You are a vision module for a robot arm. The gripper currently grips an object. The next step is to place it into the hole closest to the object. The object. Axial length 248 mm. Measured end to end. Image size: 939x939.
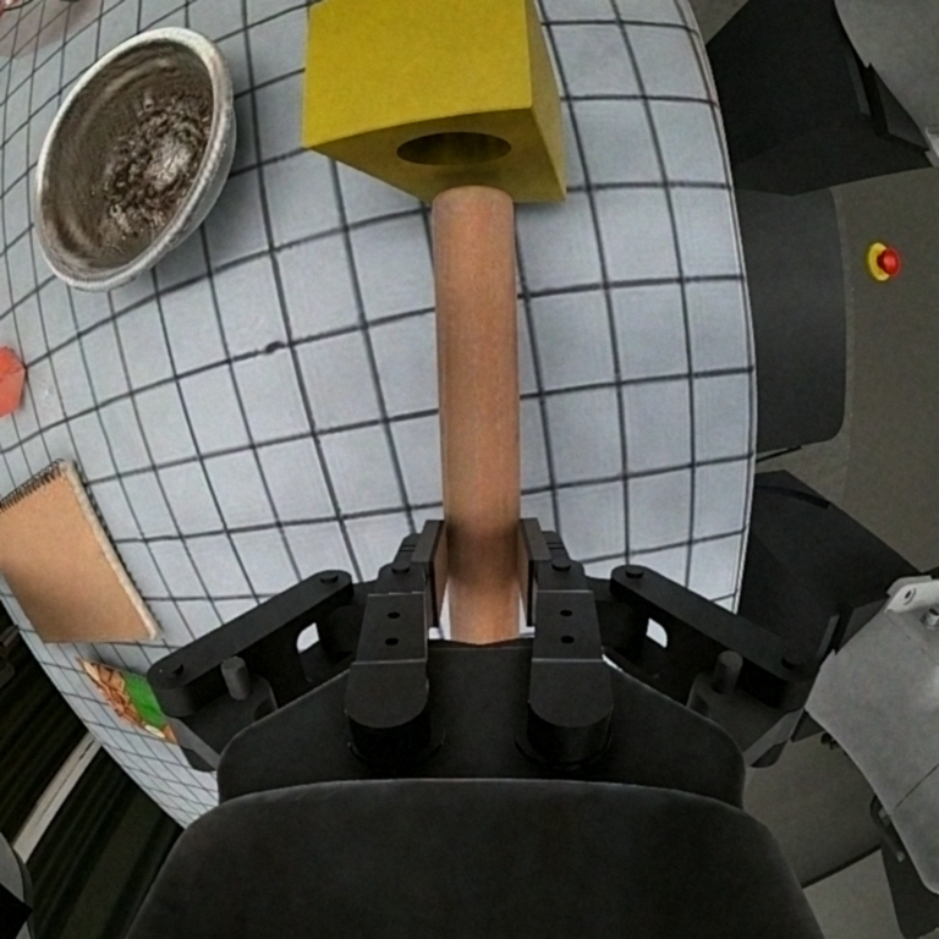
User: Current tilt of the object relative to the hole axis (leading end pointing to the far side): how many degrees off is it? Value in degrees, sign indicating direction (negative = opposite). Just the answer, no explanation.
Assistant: 8
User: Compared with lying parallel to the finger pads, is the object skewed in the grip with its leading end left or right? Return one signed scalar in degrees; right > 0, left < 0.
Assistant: 0
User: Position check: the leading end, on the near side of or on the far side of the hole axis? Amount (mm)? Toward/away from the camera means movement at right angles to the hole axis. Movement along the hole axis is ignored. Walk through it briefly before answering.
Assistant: Leading end at [471, 196], hole at [453, 150]
Gap along the axis ≈ 8.1 mm
Pushed straight in, it lands at [471, 174]
Its miss has a component of 24.5 px to the far side
Scale that way ≈ 0.9 px/mm
Offset = 24.5 / 0.9 = 27.2 mm
Answer: Far side, 27.2 mm
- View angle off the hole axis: 71°
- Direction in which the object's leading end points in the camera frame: [-0.03, -0.98, -0.22]
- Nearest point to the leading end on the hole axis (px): [454, 175]
